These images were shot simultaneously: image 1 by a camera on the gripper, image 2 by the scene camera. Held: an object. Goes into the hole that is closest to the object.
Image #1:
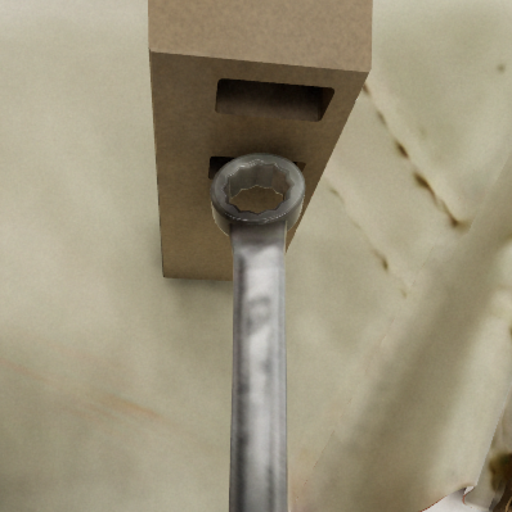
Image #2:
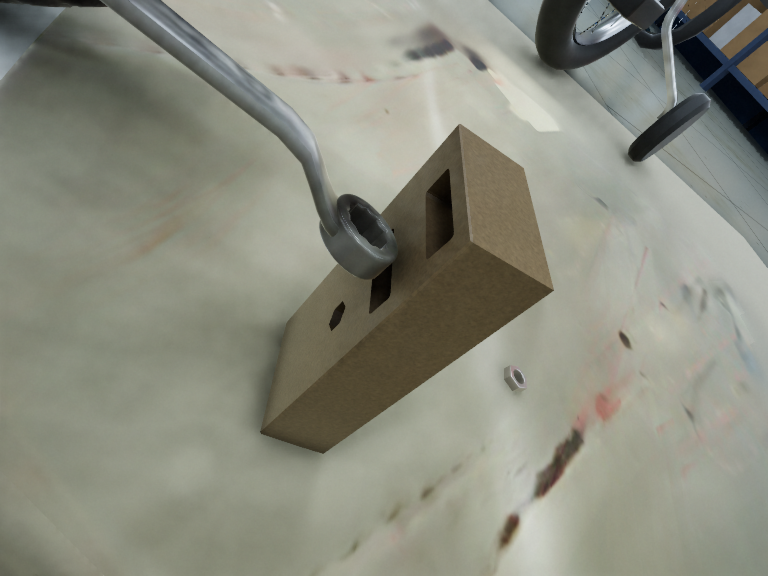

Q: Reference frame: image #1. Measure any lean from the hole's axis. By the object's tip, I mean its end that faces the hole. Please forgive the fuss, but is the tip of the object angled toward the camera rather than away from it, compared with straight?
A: No
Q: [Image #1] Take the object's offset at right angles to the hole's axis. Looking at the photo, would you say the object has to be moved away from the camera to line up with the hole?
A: Yes
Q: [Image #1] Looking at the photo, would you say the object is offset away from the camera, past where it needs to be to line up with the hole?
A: No
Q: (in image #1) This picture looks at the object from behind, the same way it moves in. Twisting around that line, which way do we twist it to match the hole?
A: Clockwise.
